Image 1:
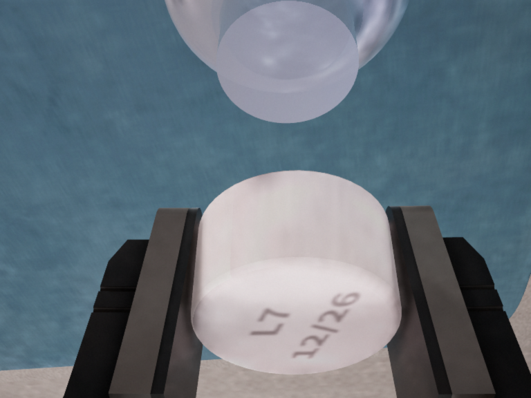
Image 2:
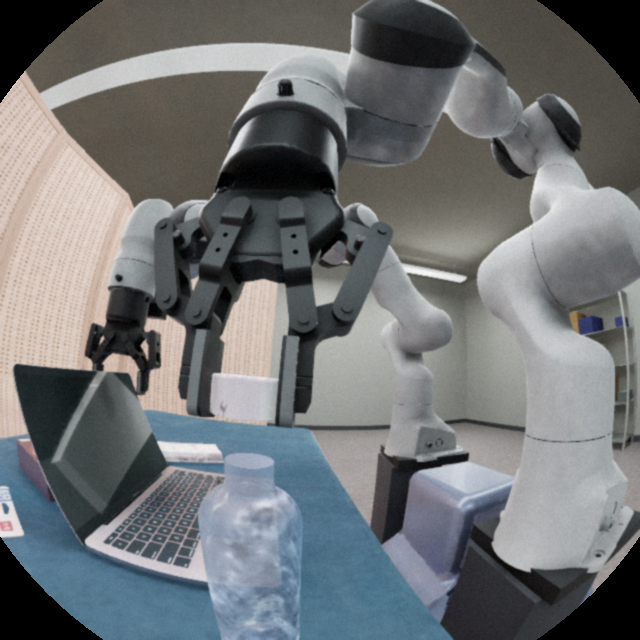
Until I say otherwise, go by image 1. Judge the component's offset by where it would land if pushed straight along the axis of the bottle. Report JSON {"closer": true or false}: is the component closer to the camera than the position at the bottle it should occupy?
{"closer": false}
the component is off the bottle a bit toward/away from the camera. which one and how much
away, 15.6 mm
